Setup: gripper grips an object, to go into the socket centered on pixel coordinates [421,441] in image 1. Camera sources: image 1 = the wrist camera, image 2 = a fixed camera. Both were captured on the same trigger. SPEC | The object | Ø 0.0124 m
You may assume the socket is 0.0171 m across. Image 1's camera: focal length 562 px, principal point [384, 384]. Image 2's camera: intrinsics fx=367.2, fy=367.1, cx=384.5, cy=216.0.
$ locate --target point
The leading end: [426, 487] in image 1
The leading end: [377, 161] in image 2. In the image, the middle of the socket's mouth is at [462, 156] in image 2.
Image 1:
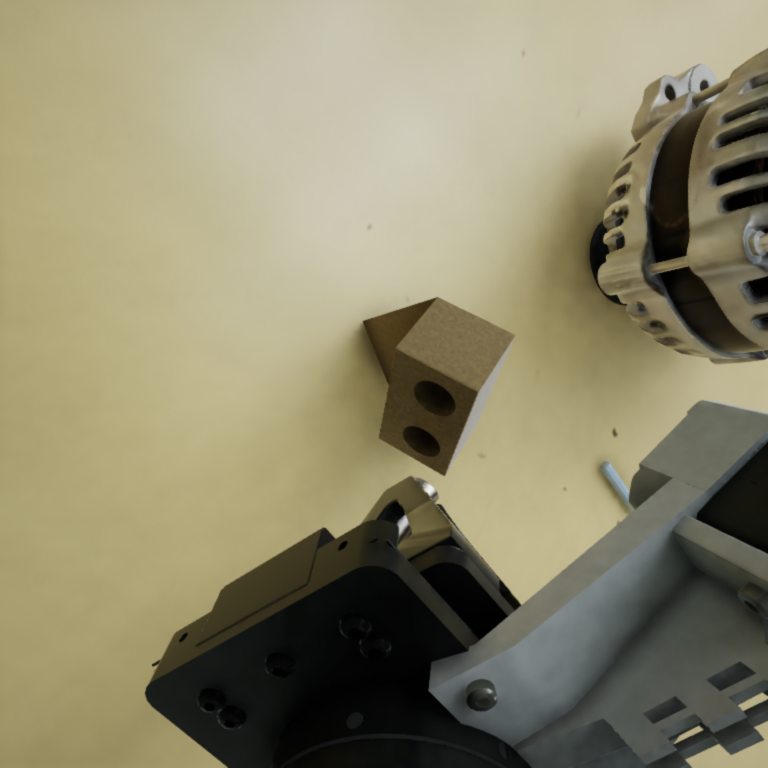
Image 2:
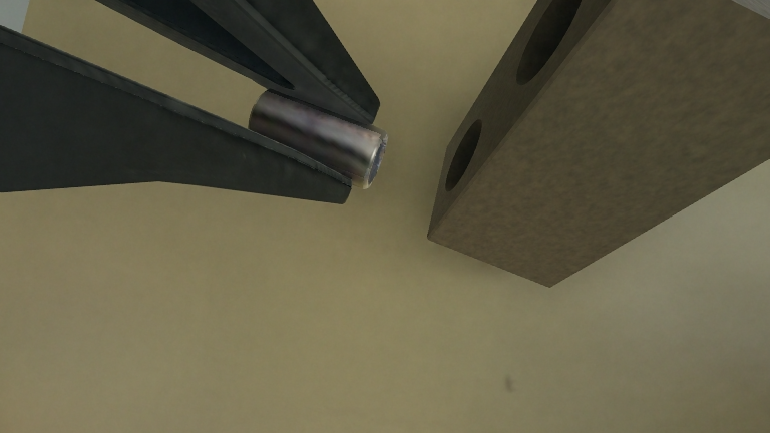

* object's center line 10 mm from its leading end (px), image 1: [410, 507]
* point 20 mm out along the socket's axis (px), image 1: [396, 478]
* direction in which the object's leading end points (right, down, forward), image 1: [0.60, -0.67, 0.44]
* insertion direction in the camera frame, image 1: [0.52, -0.64, 0.57]
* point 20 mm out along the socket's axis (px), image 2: [378, 120]
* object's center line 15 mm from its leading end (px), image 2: [308, 134]
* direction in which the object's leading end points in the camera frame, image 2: [0.93, 0.37, -0.07]
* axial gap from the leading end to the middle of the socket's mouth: 17.1 mm
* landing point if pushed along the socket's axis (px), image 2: [456, 193]
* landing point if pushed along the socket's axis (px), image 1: [446, 455]
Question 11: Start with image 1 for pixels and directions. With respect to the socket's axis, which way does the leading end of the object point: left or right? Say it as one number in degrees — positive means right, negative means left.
4.2
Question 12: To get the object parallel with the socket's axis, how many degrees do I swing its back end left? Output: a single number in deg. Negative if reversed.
-4.2
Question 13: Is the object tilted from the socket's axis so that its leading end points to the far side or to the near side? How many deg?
7.8° to the near side
